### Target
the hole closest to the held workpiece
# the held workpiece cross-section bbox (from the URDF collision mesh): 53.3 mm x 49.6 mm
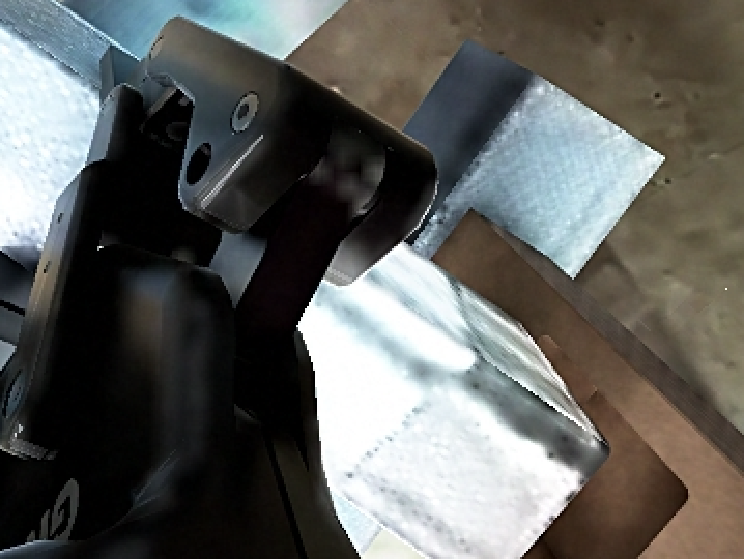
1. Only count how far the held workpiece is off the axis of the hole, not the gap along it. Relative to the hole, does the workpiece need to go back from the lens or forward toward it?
Forward toward the lens, 4 mm.
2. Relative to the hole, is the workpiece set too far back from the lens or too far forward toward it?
Too far back from the lens, 4 mm.
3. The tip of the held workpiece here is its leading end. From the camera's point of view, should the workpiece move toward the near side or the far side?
Toward the near side.
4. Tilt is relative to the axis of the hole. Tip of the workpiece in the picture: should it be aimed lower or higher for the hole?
higher
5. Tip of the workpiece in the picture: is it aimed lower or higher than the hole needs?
lower
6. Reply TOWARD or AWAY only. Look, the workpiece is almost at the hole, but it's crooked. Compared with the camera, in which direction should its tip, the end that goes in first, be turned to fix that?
AWAY
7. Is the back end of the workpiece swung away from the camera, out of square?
Yes
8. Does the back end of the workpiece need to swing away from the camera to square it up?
No
